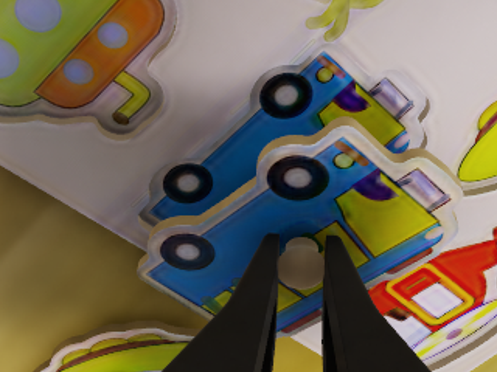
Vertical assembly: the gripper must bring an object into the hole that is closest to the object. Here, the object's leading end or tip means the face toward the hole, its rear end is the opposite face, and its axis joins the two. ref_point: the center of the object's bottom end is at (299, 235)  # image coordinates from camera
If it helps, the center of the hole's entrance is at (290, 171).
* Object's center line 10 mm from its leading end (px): (299, 265)
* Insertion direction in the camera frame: [-0.13, -0.56, 0.82]
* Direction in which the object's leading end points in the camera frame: [0.04, -0.65, 0.76]
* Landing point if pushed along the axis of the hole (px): (285, 180)
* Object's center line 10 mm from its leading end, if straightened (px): (307, 262)
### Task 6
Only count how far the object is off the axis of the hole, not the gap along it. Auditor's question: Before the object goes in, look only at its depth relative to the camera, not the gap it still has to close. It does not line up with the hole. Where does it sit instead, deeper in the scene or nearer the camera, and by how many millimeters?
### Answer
Deeper in the scene, 2.6 mm
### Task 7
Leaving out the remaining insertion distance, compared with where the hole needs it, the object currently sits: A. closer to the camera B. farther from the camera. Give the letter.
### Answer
B
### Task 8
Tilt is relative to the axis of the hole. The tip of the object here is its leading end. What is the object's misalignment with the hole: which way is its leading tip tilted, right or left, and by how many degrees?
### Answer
Right, 11.3 degrees
